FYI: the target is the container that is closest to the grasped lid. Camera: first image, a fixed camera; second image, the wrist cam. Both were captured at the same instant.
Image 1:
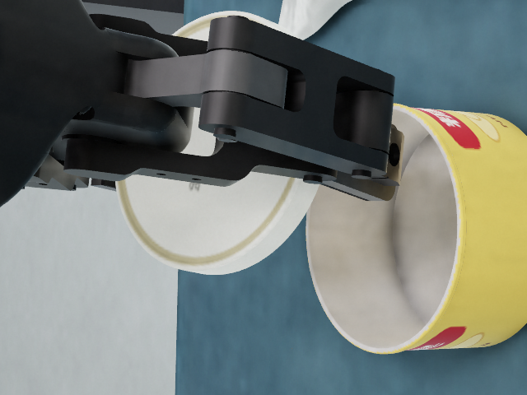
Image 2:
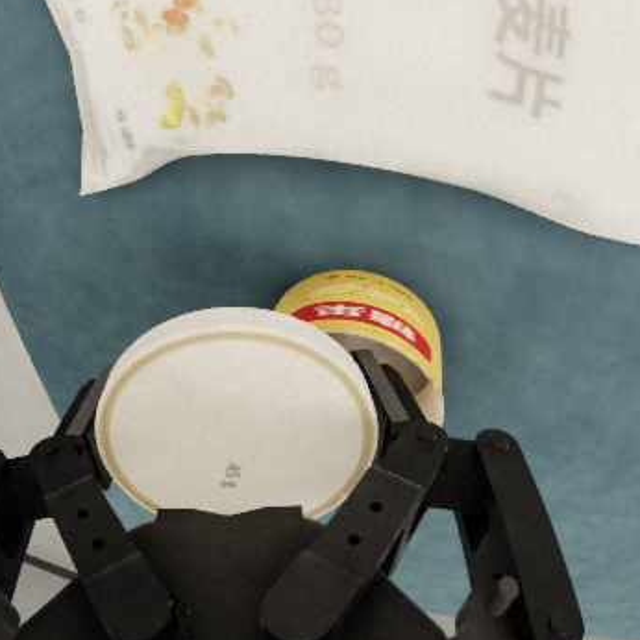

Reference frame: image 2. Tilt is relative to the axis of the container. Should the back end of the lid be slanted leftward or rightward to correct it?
It should be slanted leftward.

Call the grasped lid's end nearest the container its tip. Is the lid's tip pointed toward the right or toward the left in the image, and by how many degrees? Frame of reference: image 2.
Toward the left, 14.2°

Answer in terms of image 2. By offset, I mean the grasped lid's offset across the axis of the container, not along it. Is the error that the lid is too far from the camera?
No

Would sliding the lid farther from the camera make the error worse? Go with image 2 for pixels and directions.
No

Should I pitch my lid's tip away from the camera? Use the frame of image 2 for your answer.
No.

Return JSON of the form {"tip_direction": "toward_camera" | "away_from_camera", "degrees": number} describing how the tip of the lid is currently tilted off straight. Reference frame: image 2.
{"tip_direction": "away_from_camera", "degrees": 11.0}

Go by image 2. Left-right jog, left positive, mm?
-30 mm
